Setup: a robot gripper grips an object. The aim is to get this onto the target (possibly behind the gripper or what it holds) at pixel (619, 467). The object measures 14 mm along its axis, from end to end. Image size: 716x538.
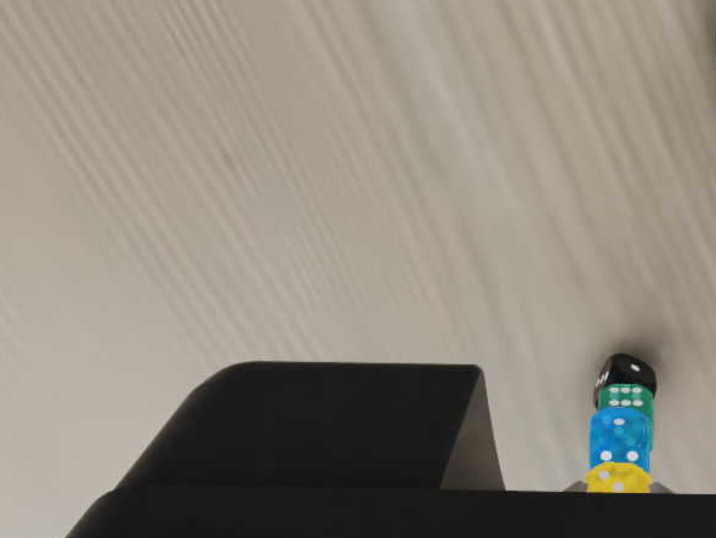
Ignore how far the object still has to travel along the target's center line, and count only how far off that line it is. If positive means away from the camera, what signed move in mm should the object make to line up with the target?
+1.8 mm
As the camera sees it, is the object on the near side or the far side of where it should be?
the near side
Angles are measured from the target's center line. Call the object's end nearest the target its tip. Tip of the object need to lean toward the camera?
No
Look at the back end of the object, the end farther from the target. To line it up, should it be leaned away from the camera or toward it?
Toward it
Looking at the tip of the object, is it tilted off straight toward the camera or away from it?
Toward
